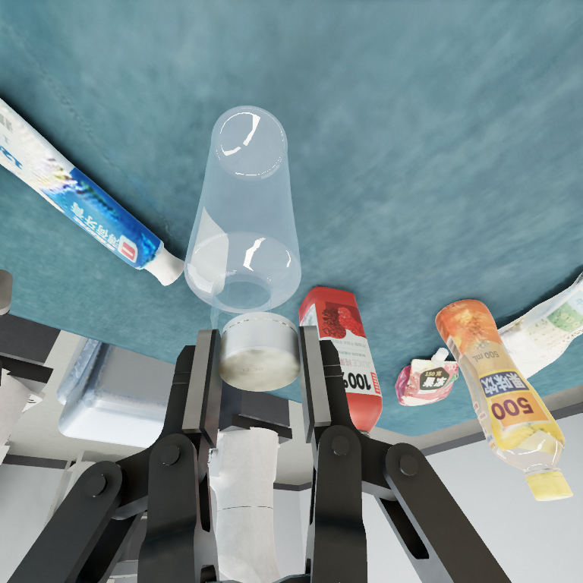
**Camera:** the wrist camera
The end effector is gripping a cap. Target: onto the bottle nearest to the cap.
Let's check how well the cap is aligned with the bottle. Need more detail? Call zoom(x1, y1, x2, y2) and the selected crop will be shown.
zoom(170, 250, 360, 440)
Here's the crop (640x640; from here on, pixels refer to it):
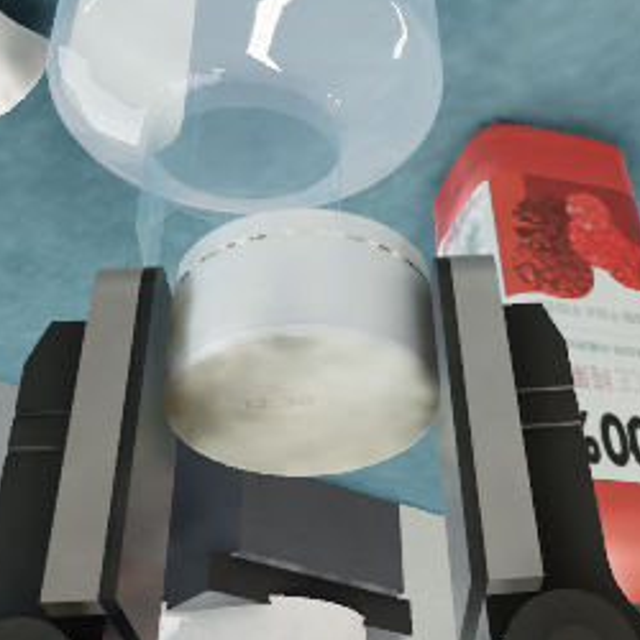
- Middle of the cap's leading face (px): (304, 288)
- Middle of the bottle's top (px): (241, 250)
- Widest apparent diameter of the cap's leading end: 256 px
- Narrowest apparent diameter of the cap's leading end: 151 px
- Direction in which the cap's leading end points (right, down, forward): [-0.06, -0.72, 0.69]
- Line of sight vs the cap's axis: 54°
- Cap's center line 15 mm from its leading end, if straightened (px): (303, 398)
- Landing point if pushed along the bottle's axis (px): (304, 260)
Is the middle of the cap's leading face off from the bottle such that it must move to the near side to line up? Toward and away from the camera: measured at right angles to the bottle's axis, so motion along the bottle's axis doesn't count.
Yes
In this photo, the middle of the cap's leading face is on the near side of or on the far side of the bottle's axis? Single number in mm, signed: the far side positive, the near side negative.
+2
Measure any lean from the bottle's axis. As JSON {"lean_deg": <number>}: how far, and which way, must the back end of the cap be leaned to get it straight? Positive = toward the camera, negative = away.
{"lean_deg": -3}
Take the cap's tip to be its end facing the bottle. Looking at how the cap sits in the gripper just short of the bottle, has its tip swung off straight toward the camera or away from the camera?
Its tip has swung 3° away from the camera.
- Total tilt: 3°
